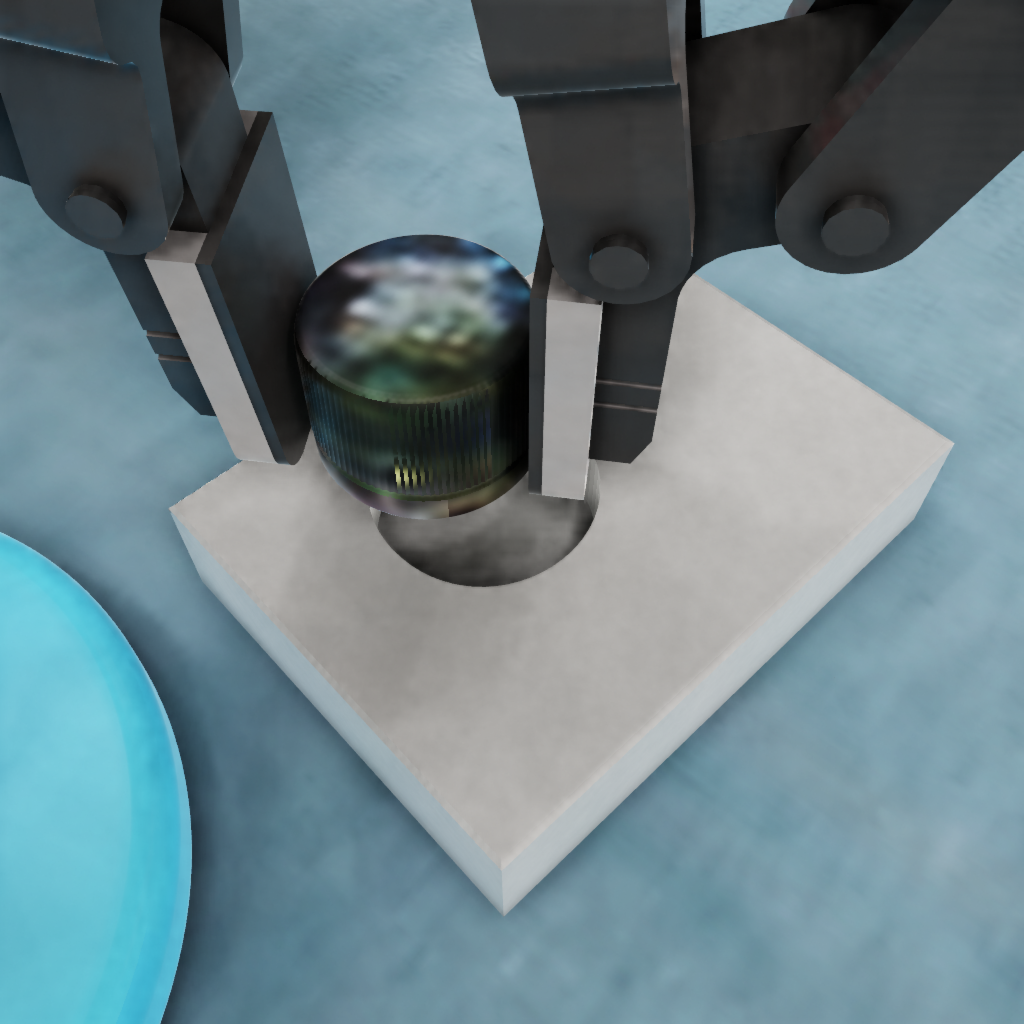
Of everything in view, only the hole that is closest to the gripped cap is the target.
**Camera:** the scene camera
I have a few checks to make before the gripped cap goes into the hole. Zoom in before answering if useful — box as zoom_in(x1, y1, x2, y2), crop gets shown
zoom_in(200, 130, 780, 710)
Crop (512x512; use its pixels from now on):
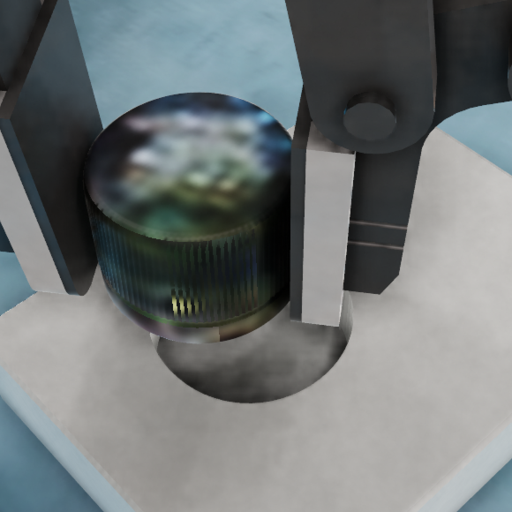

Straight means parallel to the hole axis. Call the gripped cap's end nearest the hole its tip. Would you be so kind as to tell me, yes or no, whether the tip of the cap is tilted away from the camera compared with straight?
No

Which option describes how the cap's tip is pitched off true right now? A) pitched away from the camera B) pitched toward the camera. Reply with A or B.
B

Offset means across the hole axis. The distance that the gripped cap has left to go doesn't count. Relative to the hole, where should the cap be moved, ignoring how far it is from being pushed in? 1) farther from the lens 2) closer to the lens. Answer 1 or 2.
2

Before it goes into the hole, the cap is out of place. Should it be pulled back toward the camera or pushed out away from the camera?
Pulled back
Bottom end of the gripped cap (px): (202, 264)
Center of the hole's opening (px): (249, 311)
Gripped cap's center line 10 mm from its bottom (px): (198, 216)
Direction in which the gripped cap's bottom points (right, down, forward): [0.00, 0.61, 0.79]
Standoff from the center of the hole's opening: 10.0 mm
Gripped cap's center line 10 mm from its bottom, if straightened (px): (197, 218)
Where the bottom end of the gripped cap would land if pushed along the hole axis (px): (207, 305)
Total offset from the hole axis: 6.8 mm
